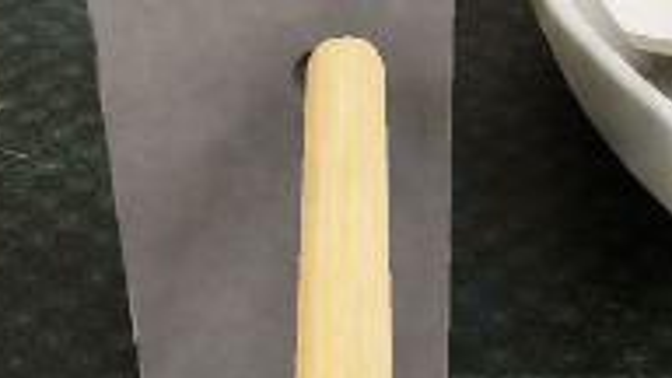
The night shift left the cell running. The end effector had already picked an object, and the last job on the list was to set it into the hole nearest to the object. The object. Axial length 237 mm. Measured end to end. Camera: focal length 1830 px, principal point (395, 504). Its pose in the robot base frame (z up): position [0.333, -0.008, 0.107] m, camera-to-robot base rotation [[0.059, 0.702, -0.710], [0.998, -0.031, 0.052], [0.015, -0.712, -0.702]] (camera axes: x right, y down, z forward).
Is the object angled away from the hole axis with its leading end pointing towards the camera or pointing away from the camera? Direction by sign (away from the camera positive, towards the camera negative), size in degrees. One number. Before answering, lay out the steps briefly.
Leading end at (345, 62)
20 mm back along its center line: (344, 258)
If it were straight, that would be at (375, 232)
The difference has a component of 22.2 px away from the camera
At about 12.89 px/mm, that's 22.2 / 12.89 = 1.7 mm
Its rear end leans asin(1.7 / 20) = 5° that way, so its leading end points towards the camera
Final answer: -5
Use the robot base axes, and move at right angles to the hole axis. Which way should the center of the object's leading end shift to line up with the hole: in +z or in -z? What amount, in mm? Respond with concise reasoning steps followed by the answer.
Move right ≈ -1.1 mm, along [-0.05, 0.99, 0.14]
Move away from the camera ≈ 4.3 mm, along [-0.01, 0.14, -0.99]
z: -1.1 × 0.14 + 4.3 × -0.99 = -4.4 mm
Final answer: 4.4 mm -z
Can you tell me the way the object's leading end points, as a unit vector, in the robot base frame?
[-0.99, 0.04, 0.10]
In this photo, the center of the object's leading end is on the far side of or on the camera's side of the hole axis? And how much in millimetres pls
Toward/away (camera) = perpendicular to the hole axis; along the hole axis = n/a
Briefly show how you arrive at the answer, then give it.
Leading end at (345, 62), hole at (333, 82)
Gap along the axis ≈ 4.6 mm
Pushed straight in, it lands at (340, 28)
Its miss has a component of 52.1 px towards the camera
Scale that way ≈ 12.14 px/mm
Offset = 52.1 / 12.14 = 4.3 mm
Final answer: 4.3 mm to the camera's side
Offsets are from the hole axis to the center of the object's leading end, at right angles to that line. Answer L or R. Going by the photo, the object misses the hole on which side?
R
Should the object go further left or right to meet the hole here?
left
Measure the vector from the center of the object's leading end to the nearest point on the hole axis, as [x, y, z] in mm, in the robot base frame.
[0.0, -0.5, -4.4]
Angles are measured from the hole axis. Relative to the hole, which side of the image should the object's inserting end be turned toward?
Left
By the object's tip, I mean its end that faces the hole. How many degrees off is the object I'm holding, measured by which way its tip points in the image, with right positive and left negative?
6°
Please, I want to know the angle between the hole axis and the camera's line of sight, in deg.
32
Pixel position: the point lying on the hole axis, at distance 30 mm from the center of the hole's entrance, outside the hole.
(375, 342)
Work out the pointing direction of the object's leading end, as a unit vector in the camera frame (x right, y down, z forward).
[-0.01, -0.77, 0.64]
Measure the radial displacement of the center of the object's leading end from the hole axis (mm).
4.4
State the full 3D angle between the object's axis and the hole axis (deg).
8
